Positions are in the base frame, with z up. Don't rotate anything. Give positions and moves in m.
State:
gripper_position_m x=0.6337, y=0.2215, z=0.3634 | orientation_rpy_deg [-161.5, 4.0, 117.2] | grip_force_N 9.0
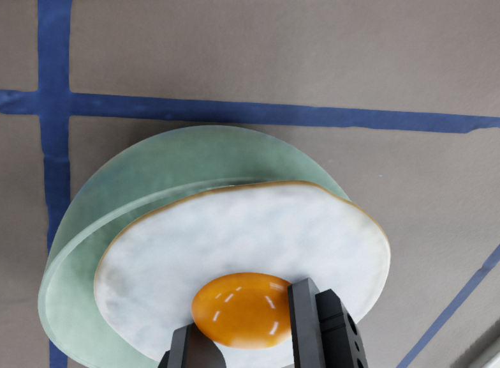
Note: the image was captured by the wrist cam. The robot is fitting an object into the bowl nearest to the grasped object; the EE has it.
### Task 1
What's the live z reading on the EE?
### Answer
0.3634 m
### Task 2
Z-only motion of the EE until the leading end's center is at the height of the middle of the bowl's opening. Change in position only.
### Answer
x=0.0000, y=0.0000, z=-0.0083
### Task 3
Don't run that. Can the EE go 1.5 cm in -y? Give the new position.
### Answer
x=0.6337, y=0.2065, z=0.3634
